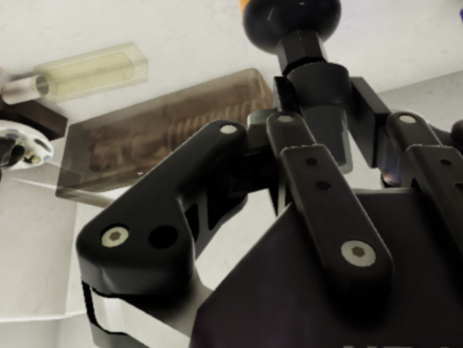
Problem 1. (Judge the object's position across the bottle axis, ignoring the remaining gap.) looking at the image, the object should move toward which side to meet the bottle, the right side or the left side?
the left side
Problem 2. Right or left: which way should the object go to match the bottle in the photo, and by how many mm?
Left, 4 mm
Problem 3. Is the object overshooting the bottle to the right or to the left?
right
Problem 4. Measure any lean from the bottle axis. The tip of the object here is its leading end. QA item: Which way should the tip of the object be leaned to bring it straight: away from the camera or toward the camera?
The tip should be leaned 4° away from the camera.
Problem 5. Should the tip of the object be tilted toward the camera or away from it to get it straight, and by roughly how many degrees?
Away from the camera, 4°
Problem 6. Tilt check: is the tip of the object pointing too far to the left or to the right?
right
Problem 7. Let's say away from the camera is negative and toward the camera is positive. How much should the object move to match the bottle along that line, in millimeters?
+2 mm
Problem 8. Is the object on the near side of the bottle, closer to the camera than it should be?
No
